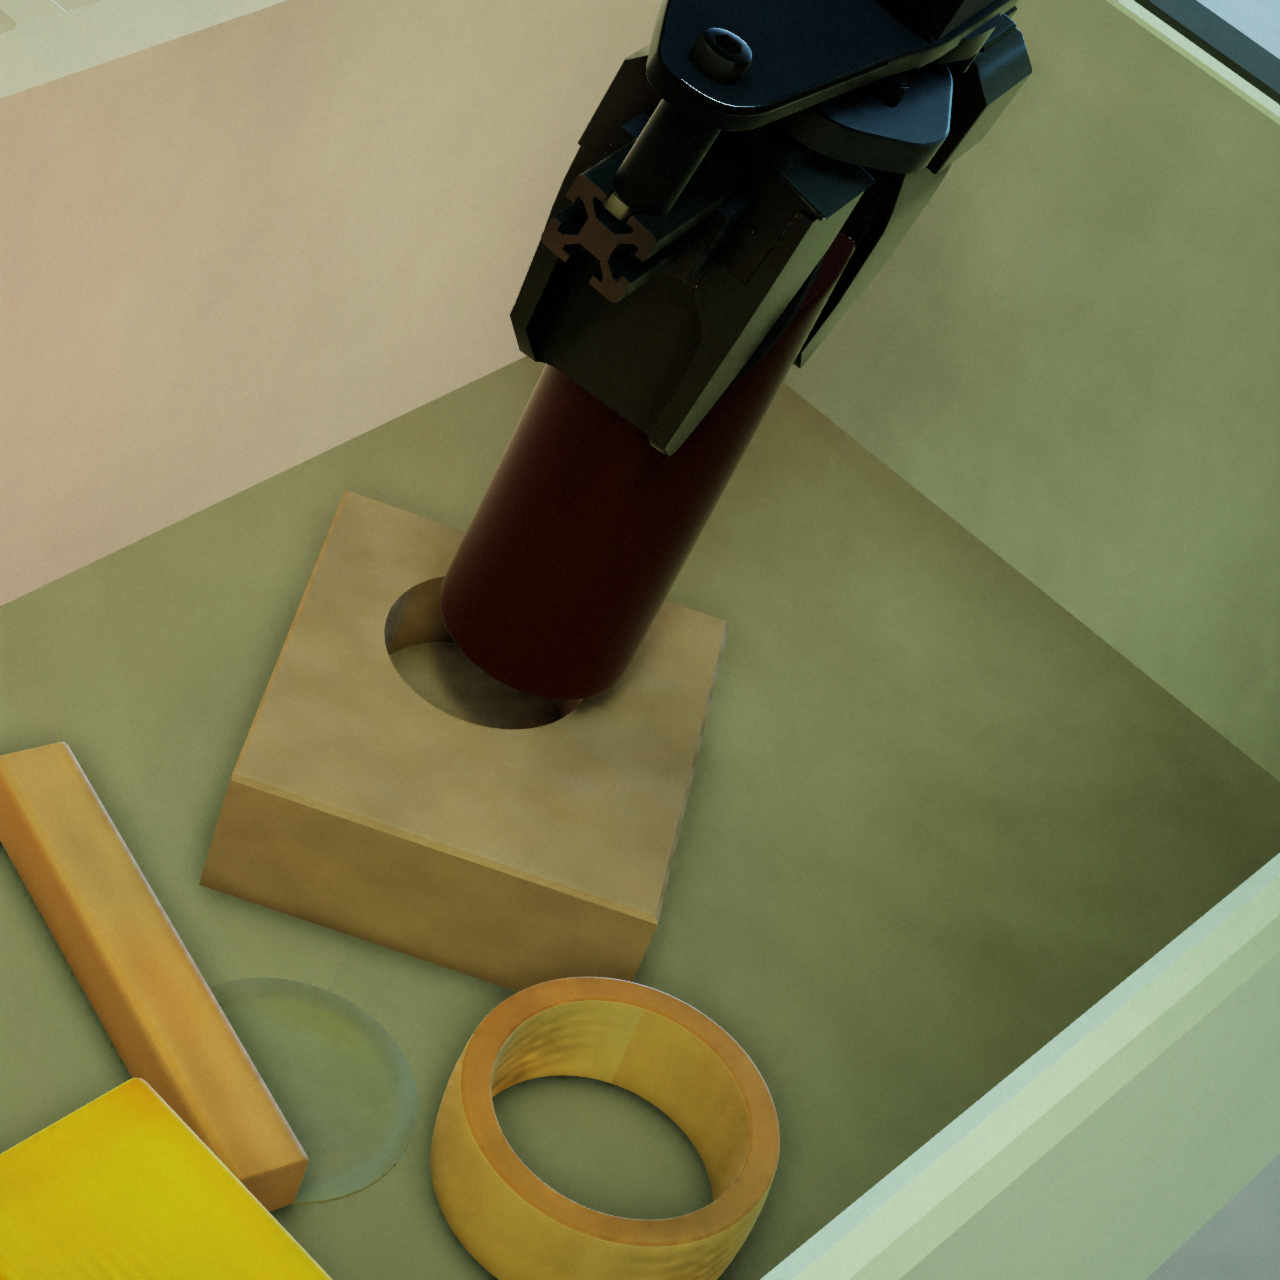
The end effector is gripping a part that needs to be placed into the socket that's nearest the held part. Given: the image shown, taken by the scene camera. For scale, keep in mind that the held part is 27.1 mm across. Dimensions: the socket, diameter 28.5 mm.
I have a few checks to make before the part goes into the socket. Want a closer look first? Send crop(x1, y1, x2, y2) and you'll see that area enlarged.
crop(280, 330, 750, 800)
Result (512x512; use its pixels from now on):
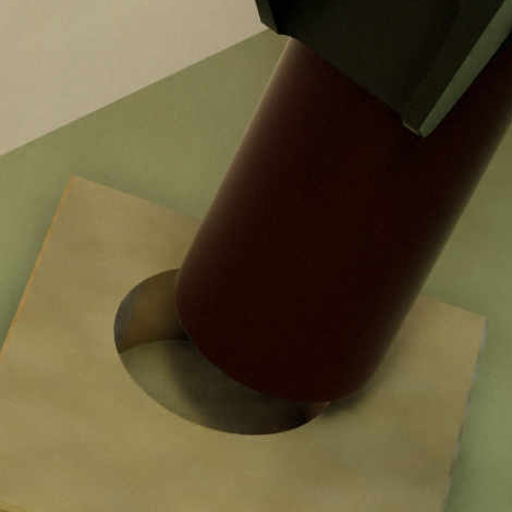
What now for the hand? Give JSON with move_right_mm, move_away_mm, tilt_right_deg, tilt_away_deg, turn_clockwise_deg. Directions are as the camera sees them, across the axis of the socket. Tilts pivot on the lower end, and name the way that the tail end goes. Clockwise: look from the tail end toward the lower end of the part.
{"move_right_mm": -4.6, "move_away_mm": -1.5, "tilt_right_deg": -5, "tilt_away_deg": -2, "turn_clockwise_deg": 0}
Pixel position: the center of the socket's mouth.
(227, 349)
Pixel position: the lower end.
(277, 323)
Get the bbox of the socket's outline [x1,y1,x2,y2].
[114, 267, 338, 434]
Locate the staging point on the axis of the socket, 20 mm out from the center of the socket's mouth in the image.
(269, 232)
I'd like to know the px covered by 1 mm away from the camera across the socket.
5.5
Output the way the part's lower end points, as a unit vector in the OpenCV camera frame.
[-0.37, 0.68, 0.64]
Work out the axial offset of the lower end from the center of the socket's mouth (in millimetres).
5.5 mm
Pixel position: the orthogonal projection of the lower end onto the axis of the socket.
(238, 317)
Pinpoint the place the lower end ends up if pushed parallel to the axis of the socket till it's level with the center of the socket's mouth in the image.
(265, 354)
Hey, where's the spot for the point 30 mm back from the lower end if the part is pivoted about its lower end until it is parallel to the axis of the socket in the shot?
(344, 143)
